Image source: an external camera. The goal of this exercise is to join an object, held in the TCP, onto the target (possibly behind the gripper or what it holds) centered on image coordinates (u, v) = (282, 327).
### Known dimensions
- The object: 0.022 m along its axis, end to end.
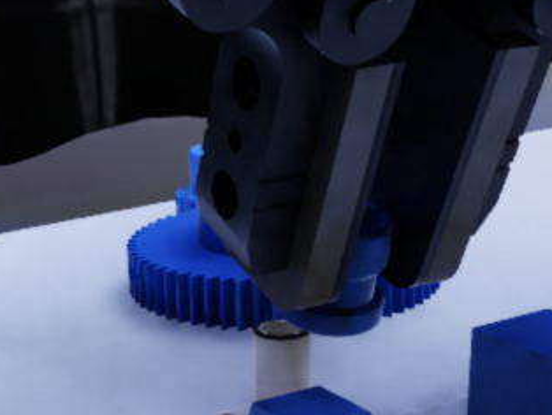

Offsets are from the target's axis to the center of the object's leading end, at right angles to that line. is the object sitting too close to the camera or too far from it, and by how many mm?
too close to the camera, 5.9 mm

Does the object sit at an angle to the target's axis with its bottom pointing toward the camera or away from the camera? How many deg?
away, 11°

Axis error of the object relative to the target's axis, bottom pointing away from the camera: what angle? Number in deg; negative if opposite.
11

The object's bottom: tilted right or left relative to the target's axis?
left

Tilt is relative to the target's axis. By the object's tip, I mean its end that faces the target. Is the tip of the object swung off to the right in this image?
No.

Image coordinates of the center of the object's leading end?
(327, 312)

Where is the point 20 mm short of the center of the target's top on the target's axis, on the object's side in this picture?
(279, 195)

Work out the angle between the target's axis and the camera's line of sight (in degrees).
71°

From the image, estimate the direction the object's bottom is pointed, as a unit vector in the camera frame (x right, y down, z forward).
[-0.01, 0.85, 0.53]

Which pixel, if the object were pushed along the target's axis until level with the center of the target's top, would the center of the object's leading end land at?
(328, 340)
